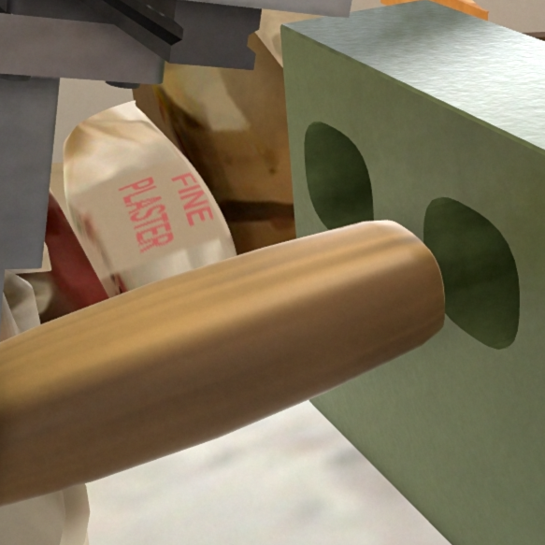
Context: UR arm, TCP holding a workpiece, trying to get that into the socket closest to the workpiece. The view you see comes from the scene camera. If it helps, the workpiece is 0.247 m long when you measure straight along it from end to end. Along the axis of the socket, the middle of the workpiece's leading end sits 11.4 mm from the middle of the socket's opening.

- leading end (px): (418, 273)
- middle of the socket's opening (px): (468, 272)
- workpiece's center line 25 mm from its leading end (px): (293, 319)
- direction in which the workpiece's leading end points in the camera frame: [0.85, -0.31, 0.42]
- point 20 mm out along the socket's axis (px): (376, 301)
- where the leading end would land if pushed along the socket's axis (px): (469, 257)
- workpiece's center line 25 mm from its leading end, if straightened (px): (294, 311)
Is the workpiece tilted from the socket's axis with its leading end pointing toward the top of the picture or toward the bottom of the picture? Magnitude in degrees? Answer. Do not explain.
3° up
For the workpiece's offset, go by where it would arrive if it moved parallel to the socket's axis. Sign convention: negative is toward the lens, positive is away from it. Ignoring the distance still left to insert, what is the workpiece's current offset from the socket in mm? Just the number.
-2.0
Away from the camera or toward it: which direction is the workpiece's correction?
Away from the camera.
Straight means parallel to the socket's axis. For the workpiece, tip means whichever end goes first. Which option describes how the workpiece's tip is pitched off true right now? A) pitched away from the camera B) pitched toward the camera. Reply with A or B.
B
